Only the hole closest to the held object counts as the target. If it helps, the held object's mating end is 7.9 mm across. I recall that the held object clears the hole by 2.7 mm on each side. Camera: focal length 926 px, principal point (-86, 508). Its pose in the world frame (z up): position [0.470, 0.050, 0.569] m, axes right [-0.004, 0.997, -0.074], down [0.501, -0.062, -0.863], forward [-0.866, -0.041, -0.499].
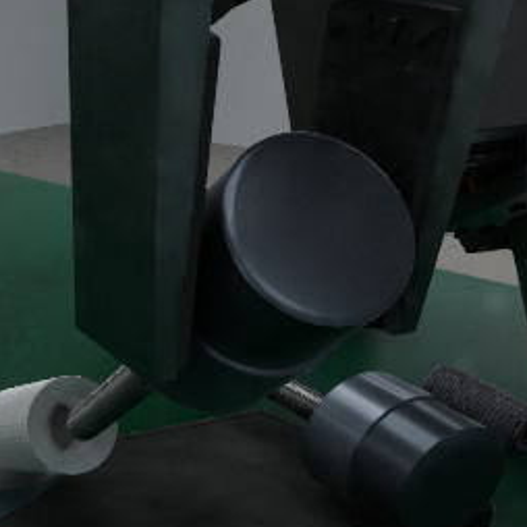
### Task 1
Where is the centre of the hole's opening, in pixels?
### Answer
(72, 425)

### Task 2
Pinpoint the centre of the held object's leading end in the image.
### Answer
(83, 424)

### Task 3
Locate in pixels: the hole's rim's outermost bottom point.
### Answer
(75, 453)

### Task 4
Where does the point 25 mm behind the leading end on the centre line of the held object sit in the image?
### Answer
(126, 388)

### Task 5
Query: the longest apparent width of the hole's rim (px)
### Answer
57 px

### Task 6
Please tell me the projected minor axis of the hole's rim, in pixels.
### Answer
52 px

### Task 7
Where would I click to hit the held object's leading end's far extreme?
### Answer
(99, 422)

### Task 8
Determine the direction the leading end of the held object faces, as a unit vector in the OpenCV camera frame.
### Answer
[-0.18, 0.21, 0.96]

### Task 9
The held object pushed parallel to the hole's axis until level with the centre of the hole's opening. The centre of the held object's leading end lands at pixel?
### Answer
(72, 425)

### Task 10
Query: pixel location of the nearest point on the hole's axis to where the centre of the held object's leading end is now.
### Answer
(83, 424)

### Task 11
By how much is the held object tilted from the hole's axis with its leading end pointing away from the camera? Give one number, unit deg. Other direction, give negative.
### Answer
2

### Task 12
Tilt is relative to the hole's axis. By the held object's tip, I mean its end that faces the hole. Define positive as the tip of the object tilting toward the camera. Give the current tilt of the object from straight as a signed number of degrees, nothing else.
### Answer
-2

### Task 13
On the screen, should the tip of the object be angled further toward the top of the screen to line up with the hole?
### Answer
Yes

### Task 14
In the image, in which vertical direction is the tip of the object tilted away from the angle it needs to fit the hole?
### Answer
Down

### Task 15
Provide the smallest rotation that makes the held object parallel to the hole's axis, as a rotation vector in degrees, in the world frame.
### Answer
[-5, 14, 0]

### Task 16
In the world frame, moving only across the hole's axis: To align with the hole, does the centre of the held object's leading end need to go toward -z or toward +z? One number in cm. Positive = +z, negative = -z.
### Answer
0.00

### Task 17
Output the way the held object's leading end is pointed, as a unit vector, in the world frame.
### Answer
[-0.73, -0.23, -0.65]

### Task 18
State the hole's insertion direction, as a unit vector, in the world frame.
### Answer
[-0.86, -0.27, -0.43]
